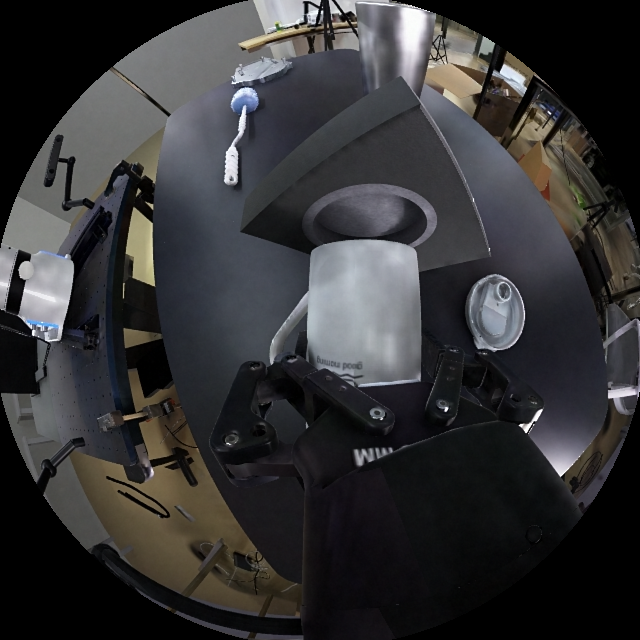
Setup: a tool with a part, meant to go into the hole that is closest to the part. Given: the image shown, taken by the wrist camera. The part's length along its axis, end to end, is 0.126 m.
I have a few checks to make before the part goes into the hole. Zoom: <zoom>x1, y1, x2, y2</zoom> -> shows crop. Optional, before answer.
<zoom>200, 100, 510, 410</zoom>
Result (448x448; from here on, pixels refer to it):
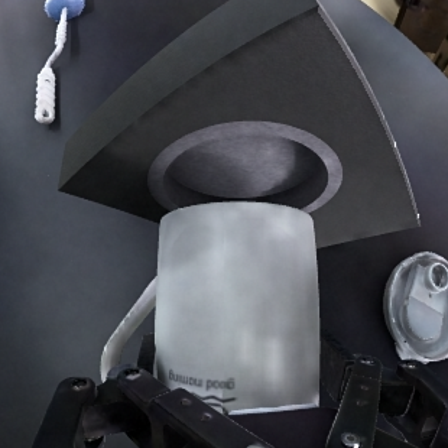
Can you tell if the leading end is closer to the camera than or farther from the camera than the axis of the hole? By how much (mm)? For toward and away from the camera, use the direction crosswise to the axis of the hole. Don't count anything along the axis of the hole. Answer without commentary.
Farther, 11.9 mm
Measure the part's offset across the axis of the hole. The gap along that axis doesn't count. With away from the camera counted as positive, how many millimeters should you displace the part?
-11.9 mm
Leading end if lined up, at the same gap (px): [249, 206]
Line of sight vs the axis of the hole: 59°
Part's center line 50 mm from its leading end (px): [238, 325]
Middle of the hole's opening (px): [247, 186]
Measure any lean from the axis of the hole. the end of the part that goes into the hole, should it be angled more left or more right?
left
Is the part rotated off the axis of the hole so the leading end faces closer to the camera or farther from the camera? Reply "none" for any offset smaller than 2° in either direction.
Closer
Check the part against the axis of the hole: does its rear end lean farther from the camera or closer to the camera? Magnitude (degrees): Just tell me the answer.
Farther, 15°
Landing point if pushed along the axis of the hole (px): [235, 199]
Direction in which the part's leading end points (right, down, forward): [-0.02, -0.99, -0.12]
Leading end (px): [237, 218]
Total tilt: 15°
